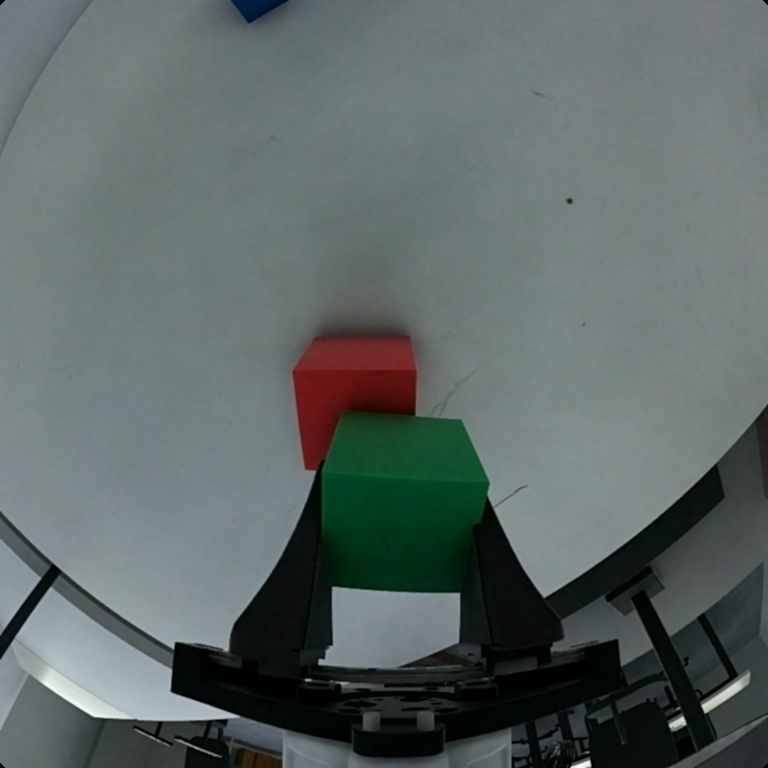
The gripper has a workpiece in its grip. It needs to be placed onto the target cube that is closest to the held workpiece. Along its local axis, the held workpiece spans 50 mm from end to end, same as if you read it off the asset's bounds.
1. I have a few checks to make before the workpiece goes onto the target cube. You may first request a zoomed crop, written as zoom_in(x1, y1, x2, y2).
zoom_in(160, 320, 510, 670)
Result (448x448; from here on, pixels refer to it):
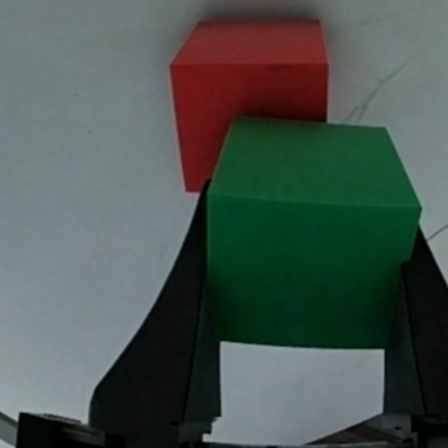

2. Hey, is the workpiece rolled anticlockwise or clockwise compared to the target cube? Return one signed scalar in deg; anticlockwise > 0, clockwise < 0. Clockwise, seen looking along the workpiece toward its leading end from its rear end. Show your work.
Across its leading end, its midline runs from [231, 182] to [375, 192]
Matched to the target cube, that would run from [231, 187] to [375, 187]
So it's rolled about 5° clockwise
=> -5

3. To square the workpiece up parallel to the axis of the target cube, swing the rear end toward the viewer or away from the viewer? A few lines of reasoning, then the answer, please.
Leading end at [303, 188]
50 mm back along its center line: [306, 284]
If it were straight, that would be at [306, 299]
The difference has a component of 14.2 px toward the viewer
At about 2.55 px/mm, that's 14.2 / 2.55 = 5.6 mm
Its rear end leans asin(5.6 / 50) = 6° that way, so its leading end points away from the viewer
=> away

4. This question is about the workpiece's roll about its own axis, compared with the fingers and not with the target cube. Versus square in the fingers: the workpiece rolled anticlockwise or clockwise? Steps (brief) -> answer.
Across its leading end, its midline runs from [231, 182] to [375, 192]
Square in the fingers, that would run from [231, 187] to [375, 186]
So it's rolled about 5° clockwise
=> clockwise

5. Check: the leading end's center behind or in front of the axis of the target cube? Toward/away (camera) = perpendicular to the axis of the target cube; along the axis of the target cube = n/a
behind

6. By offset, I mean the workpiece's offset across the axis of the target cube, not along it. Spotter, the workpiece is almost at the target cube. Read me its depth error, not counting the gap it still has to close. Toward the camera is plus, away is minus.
-17.8 mm

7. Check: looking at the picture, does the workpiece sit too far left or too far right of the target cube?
Too far right

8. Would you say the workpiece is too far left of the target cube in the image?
No

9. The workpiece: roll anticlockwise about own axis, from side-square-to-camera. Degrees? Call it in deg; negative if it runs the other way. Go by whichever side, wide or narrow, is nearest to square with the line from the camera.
-7

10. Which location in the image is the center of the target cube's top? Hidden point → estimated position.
[250, 134]

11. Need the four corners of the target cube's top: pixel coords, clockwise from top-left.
[168, 64], [329, 63], [325, 194], [184, 193]

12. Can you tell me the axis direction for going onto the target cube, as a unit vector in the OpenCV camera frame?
[0.01, -0.39, 0.92]

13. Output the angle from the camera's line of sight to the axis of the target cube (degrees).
30

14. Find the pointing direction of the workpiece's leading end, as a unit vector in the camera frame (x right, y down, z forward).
[0.02, -0.29, 0.96]

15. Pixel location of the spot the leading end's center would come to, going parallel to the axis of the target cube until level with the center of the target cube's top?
[303, 181]

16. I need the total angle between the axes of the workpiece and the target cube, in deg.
6
